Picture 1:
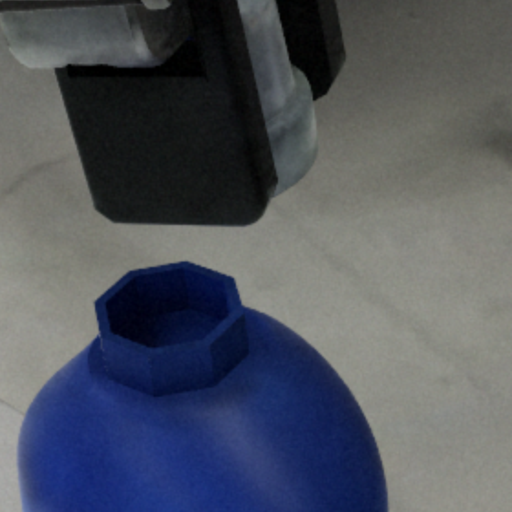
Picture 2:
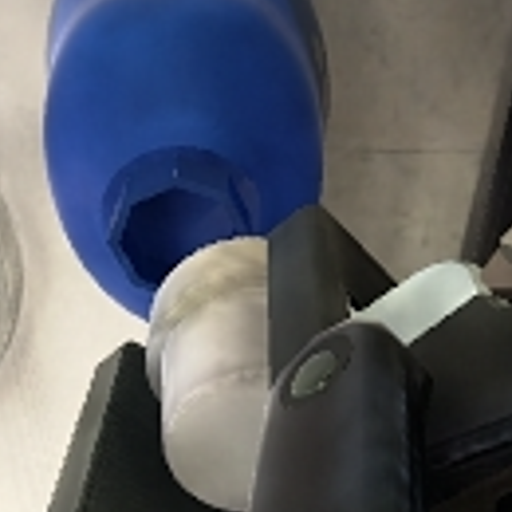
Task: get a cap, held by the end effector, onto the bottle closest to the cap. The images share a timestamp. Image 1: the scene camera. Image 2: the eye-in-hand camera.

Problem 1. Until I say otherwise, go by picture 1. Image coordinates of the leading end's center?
[218, 160]

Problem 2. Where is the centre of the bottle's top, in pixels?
[167, 306]

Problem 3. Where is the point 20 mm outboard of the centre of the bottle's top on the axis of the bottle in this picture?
[146, 177]

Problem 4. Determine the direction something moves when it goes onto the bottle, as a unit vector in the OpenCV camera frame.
[0.20, 0.83, 0.52]

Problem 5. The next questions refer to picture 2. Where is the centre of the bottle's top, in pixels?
[179, 241]

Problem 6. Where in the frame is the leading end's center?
[251, 325]

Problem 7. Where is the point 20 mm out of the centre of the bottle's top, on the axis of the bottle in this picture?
[173, 322]

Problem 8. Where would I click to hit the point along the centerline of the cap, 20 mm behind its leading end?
[255, 428]

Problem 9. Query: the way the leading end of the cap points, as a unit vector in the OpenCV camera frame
[-0.04, -0.54, 0.84]

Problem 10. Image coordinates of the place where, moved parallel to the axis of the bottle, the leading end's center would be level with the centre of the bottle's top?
[248, 248]

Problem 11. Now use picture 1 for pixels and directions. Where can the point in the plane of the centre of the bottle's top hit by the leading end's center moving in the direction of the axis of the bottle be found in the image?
[236, 283]

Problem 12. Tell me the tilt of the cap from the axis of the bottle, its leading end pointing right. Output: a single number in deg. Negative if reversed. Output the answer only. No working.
0.6

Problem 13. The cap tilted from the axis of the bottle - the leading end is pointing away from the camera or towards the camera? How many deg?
Towards, 0.8°

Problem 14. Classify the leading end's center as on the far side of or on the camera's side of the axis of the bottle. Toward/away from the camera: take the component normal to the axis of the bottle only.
Far side
